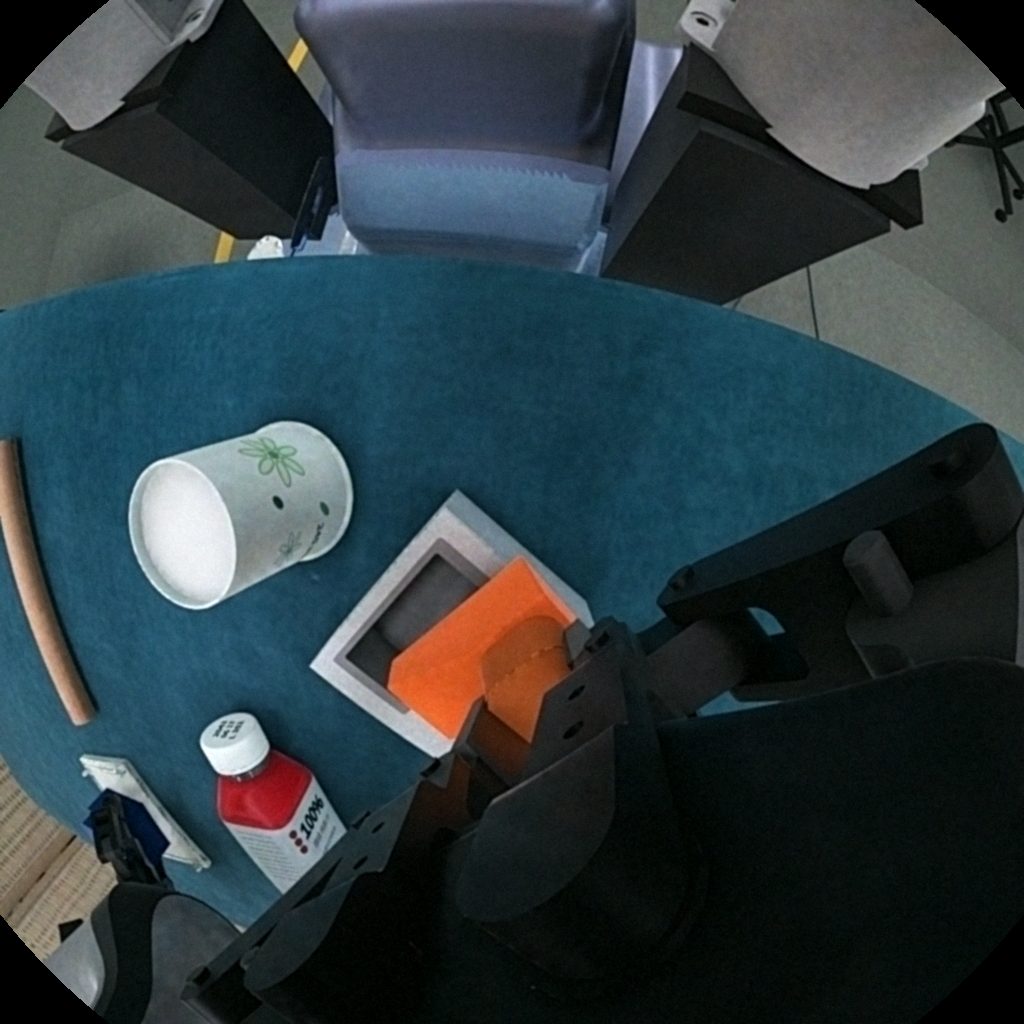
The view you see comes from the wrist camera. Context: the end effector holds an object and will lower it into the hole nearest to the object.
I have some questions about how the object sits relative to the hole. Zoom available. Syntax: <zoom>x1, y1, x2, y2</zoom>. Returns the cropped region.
<zoom>230, 460, 770, 1000</zoom>
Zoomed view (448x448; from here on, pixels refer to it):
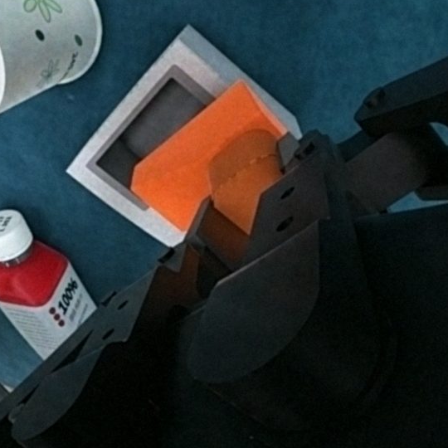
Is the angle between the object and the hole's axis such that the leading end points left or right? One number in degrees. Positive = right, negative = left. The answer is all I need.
-8
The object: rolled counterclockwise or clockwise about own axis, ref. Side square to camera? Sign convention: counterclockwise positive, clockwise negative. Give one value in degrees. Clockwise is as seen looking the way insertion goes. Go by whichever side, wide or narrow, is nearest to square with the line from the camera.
31
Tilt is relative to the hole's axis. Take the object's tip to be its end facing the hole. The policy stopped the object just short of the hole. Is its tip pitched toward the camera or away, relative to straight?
Its tip is pitched away from the camera.
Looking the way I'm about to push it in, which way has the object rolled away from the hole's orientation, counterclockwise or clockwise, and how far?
Clockwise, 8°.
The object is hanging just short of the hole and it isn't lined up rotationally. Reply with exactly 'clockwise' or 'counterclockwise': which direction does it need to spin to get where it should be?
counterclockwise
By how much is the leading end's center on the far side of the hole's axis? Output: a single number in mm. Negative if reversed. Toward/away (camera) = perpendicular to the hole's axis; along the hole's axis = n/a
-14.4
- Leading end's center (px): [209, 149]
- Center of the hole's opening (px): [157, 145]
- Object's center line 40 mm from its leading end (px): [219, 199]
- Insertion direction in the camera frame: [0.00, -0.22, 0.98]
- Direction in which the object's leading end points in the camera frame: [-0.15, -0.18, 0.97]
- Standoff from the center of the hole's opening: 14.8 mm
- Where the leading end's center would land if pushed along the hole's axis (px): [211, 134]
